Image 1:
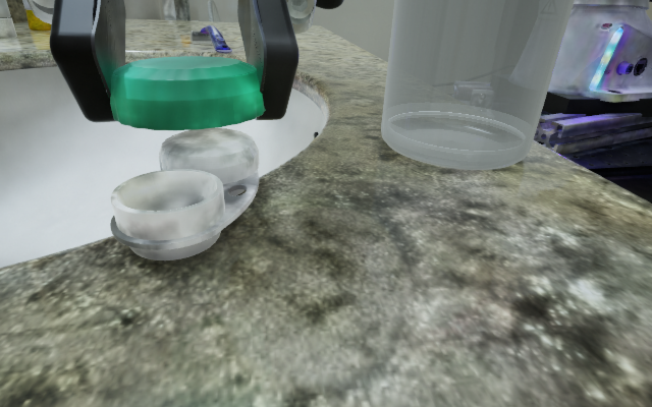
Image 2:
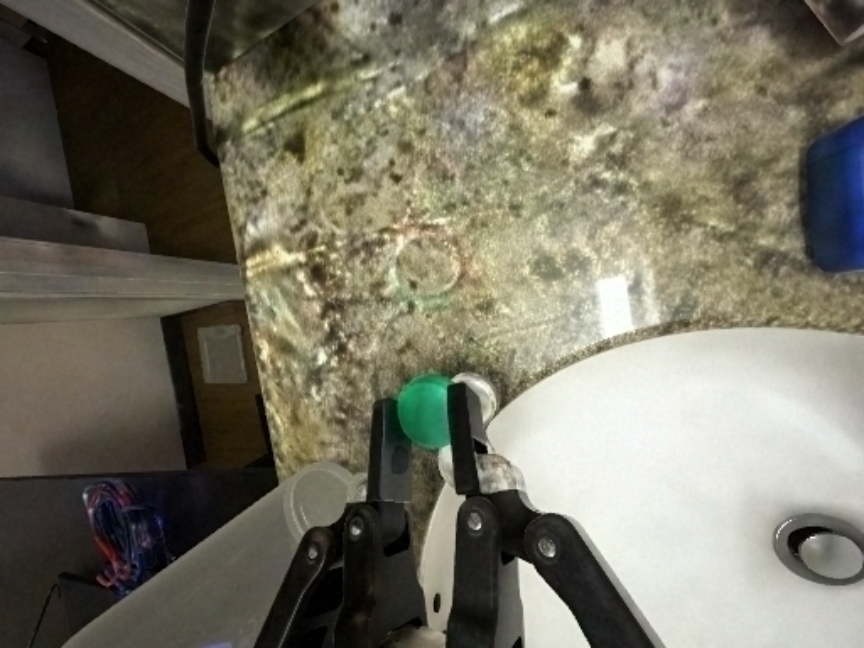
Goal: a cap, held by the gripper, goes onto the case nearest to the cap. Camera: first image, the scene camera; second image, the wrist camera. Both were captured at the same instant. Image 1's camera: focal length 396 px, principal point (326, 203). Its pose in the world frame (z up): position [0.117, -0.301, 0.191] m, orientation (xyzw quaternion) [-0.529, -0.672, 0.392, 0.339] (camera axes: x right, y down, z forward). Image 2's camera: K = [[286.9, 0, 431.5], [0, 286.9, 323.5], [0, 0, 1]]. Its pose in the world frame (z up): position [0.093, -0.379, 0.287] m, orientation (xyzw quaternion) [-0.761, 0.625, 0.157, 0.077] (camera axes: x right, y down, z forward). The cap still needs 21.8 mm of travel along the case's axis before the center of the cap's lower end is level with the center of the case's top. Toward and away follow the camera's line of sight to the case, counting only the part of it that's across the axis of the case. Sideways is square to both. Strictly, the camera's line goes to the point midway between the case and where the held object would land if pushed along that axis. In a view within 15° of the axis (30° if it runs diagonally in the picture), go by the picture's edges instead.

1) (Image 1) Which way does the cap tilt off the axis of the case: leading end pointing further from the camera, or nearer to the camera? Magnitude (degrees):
nearer, 2 degrees
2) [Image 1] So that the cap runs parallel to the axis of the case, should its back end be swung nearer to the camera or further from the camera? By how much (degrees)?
nearer, 2 degrees
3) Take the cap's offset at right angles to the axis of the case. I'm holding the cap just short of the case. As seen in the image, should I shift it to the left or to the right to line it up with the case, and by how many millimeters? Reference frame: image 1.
To the left, 7.9 mm
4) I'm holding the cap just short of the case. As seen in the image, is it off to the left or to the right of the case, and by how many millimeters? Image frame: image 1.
To the right, 7.9 mm
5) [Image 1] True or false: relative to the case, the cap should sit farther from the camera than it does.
True
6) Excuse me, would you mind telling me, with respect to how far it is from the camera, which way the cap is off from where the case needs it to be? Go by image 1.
Too near the camera
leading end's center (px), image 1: (193, 111)
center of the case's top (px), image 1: (168, 188)
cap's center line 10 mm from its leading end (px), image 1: (187, 63)
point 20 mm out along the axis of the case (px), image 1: (156, 111)
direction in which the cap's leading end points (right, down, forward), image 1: [-0.01, 0.90, 0.44]
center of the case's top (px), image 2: (467, 404)
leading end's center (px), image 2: (434, 407)
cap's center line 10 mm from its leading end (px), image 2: (427, 416)
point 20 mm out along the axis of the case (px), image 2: (458, 420)
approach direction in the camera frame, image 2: [0.34, -0.08, 0.94]
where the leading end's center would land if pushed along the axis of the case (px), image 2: (448, 393)
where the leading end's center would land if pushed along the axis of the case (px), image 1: (203, 199)
